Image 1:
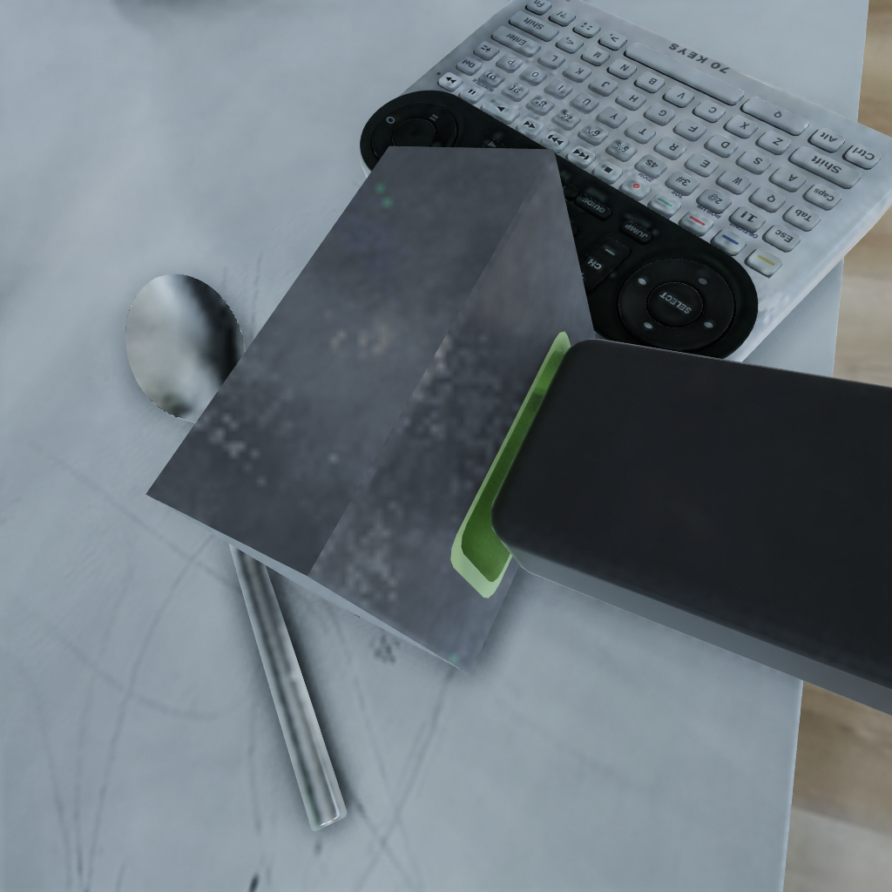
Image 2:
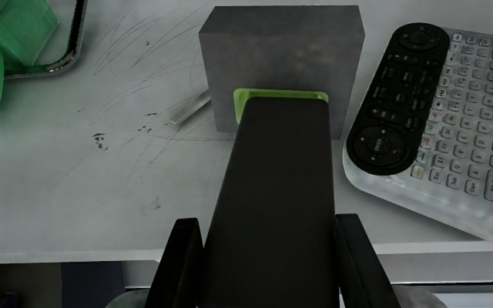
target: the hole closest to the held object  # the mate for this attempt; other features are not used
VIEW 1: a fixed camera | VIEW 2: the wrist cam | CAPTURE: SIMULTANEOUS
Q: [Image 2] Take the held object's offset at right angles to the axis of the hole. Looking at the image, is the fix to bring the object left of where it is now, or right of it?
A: The fix is to bring it left.
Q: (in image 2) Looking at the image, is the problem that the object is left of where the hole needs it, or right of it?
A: It's right of it.
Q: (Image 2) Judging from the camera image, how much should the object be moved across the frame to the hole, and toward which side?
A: 4 mm toward the left
